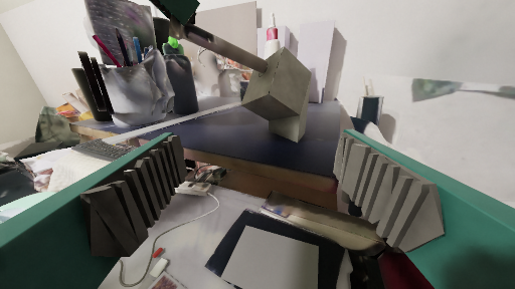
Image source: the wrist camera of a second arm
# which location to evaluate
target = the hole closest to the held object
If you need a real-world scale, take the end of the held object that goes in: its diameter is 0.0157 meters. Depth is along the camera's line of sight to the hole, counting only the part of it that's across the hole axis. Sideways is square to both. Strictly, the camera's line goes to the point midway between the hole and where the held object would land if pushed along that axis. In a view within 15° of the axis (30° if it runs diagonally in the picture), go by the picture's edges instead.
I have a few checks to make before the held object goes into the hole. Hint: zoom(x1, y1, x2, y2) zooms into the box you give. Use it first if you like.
zoom(200, 10, 310, 120)
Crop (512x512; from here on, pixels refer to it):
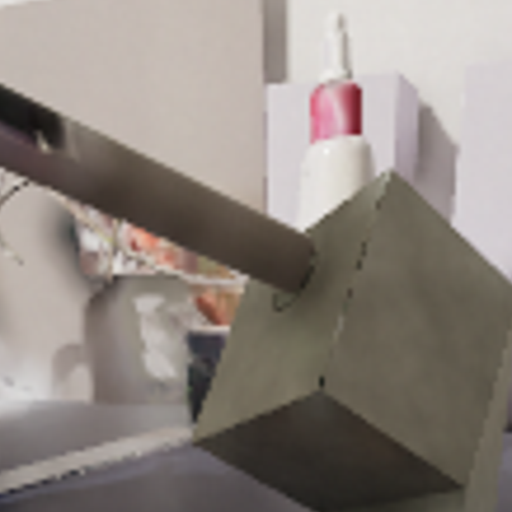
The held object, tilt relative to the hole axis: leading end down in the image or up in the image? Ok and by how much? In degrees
Up, 11°
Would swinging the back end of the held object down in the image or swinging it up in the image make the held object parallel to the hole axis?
Up
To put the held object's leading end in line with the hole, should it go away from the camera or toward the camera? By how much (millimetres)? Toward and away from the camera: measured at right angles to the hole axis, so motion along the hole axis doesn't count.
Can't tell exactly from this view: probably between 5.0 mm toward and 11.0 mm away. A closer look or another angle would help.
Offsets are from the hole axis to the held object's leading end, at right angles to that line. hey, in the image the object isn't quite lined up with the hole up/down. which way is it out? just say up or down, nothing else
up
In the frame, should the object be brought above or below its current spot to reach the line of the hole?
Below
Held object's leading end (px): (297, 264)
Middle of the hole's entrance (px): (293, 280)
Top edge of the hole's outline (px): (311, 252)
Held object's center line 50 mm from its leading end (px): (124, 184)
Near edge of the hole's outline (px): (302, 287)
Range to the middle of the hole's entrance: 23.6 cm
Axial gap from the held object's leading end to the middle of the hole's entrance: 4.4 mm
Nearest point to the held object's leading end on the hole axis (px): (282, 271)
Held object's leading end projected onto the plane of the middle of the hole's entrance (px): (309, 273)
